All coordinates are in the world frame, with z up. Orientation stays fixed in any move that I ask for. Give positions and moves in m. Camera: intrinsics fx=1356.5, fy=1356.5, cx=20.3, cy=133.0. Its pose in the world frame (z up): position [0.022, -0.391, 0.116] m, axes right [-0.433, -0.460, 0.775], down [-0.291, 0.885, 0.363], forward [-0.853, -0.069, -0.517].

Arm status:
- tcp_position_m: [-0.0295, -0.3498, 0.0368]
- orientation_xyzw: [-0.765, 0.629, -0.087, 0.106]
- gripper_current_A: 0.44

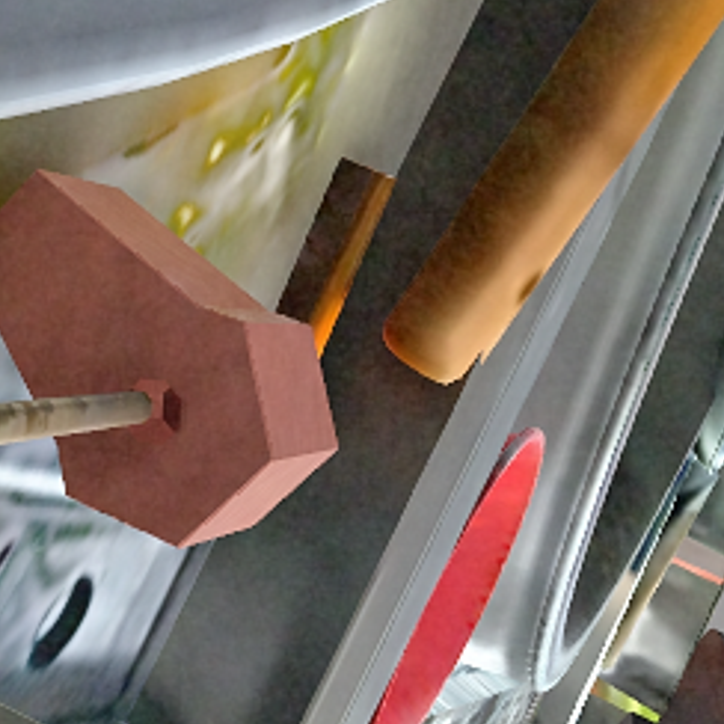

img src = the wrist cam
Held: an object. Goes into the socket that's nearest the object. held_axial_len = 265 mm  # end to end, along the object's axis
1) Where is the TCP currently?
[-0.0295, -0.3498, 0.0368]
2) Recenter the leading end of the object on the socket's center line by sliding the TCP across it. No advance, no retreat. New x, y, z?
[-0.0295, -0.3498, 0.0384]
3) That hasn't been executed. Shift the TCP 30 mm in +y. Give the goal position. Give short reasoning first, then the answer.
Now at [-0.0295, -0.3498, 0.0368]
Move by [0.0000, 0.0300, 0.0000]
x: -0.0295 + 0.0000 = -0.0295
y: -0.3498 + 0.0300 = -0.3198
z: 0.0368 + 0.0000 = 0.0368
=> [-0.0295, -0.3198, 0.0368]
